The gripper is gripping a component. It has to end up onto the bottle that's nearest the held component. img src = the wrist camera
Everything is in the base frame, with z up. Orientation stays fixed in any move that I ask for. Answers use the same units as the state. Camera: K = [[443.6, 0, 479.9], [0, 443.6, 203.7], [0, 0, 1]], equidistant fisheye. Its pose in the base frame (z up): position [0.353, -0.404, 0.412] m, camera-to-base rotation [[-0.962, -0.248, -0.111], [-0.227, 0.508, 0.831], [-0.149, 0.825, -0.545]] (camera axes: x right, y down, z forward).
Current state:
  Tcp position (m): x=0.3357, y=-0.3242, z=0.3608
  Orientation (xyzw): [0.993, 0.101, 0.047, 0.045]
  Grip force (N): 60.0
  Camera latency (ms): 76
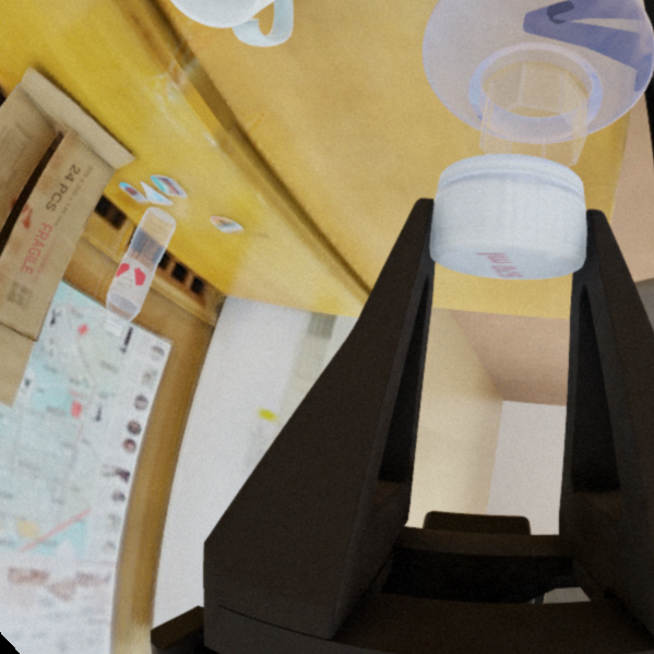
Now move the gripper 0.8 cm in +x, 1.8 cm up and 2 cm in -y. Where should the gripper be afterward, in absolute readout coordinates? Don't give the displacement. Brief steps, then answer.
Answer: Now at x=0.3357, y=-0.3242, z=0.3608
Move by x=0.0080, y=-0.0200, z=0.0180
x: 0.3357 + 0.0080 = 0.3437
y: -0.3242 - 0.0200 = -0.3442
z: 0.3608 + 0.0180 = 0.3788
=> x=0.3437, y=-0.3442, z=0.3788
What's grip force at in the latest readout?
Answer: 60.0 N
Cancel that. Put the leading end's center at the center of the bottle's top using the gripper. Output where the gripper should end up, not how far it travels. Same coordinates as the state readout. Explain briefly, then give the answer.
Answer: Now at x=0.3357, y=-0.3242, z=0.3608
Move by x=-0.0041, y=0.0024, z=-0.0162
x: 0.3357 - 0.0041 = 0.3316
y: -0.3242 + 0.0024 = -0.3218
z: 0.3608 - 0.0162 = 0.3446
=> x=0.3316, y=-0.3218, z=0.3446
